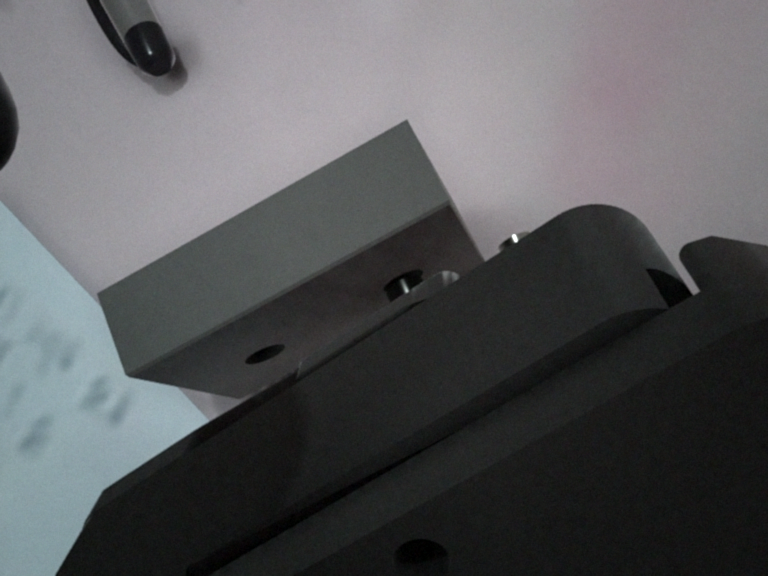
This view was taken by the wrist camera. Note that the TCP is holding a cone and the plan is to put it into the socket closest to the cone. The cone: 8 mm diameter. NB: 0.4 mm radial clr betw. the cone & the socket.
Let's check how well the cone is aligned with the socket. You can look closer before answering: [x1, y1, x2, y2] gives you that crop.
[350, 230, 450, 330]
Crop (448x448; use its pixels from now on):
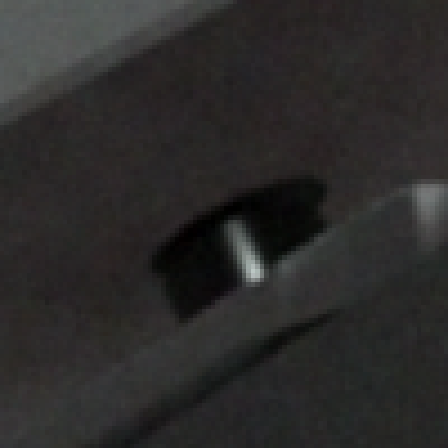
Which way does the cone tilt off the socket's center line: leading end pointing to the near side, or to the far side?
Far side
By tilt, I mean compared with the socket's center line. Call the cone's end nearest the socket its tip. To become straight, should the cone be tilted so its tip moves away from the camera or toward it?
It should be tilted so its tip moves toward the camera.
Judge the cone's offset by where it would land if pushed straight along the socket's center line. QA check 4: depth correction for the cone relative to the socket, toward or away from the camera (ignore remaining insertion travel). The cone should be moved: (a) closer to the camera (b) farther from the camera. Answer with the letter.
a
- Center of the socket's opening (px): [239, 228]
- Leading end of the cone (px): [241, 249]
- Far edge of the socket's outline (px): [251, 254]
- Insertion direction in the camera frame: [-0.41, -0.86, 0.31]
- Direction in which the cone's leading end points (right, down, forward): [-0.40, -0.82, 0.41]
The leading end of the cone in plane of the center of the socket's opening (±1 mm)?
Yes
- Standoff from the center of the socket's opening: 0 mm
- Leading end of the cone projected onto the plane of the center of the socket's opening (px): [237, 240]
